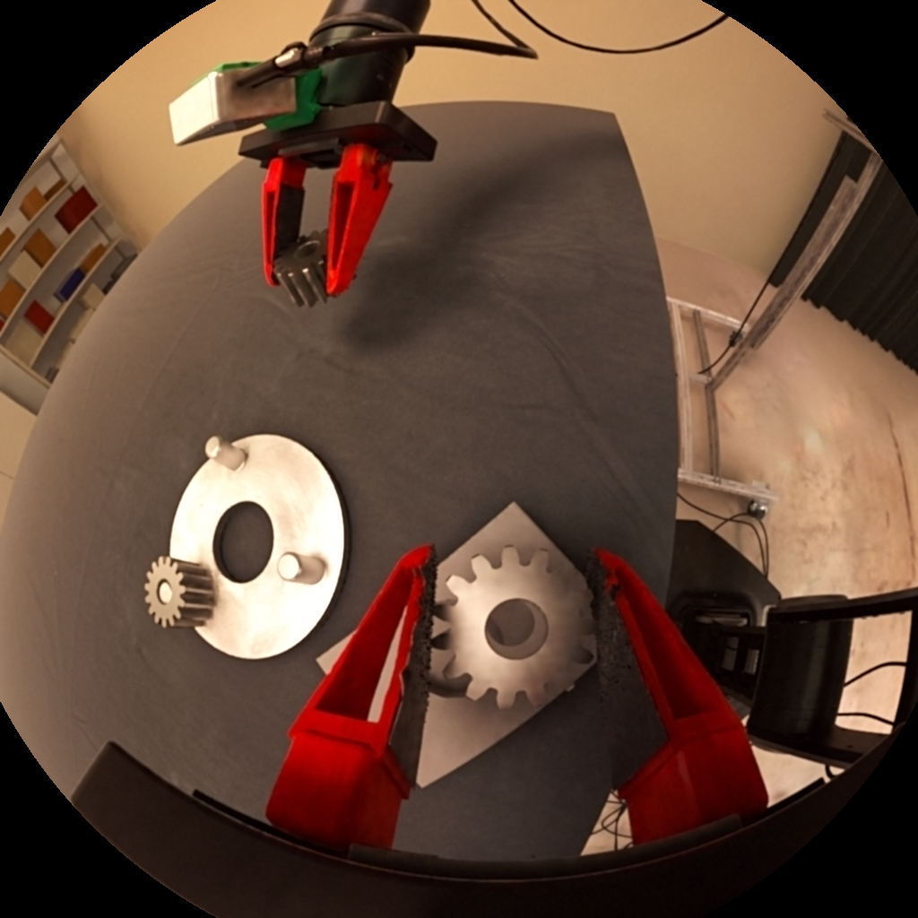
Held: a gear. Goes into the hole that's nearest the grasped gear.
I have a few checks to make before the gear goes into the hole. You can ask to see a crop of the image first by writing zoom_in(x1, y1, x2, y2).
zoom_in(300, 470, 620, 790)
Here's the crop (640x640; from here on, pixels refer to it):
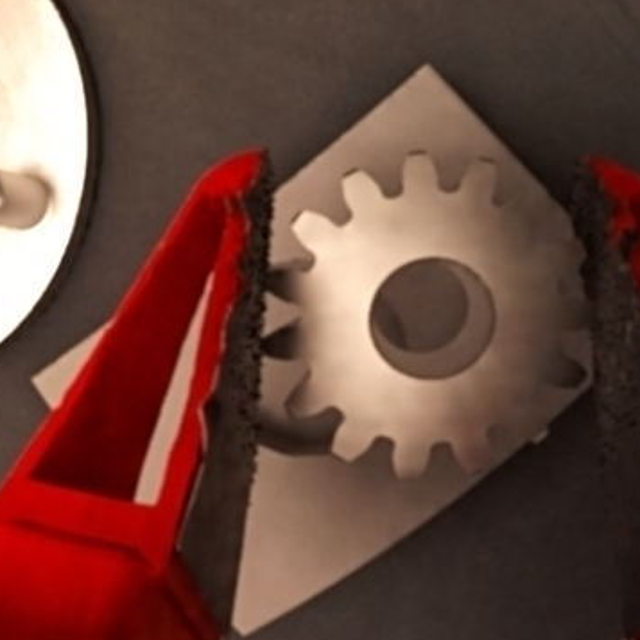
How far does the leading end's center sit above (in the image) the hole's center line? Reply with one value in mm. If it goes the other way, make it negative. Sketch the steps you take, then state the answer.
Leading end at [420, 307], hole at [302, 359]
Gap along the axis ≈ 41.7 mm
Pushed straight in, it lands at [413, 292]
Its miss has a component of 66.7 px up in the image
Scale that way ≈ 4.51 px/mm
Offset = 66.7 / 4.51 = 14.8 mm
Answer: 14.8
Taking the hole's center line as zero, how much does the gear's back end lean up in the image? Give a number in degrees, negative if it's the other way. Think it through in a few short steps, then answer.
Leading end at [420, 307]
20 mm back along its center line: [429, 315]
If it were straight, that would be at [426, 318]
The difference has a component of 2.5 px up in the image
At about 7.49 px/mm, that's 2.5 / 7.49 = 0.3 mm
Its back end leans asin(0.3 / 20) = 1° that way, so its leading end points down in the image
Answer: 1
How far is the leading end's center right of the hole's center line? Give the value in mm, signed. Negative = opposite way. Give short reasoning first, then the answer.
Leading end at [420, 307], hole at [302, 359]
Gap along the axis ≈ 41.7 mm
Pushed straight in, it lands at [413, 292]
Its miss has a component of 111.2 px right
Scale that way ≈ 4.72 px/mm
Offset = 111.2 / 4.72 = 23.6 mm
Answer: 23.6
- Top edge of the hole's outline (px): [302, 258]
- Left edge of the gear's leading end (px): [285, 308]
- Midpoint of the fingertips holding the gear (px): [428, 200]
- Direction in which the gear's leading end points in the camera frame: [0.09, 0.39, 0.92]
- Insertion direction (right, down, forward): [0.10, 0.37, 0.92]
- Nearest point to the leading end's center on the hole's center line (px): [270, 396]
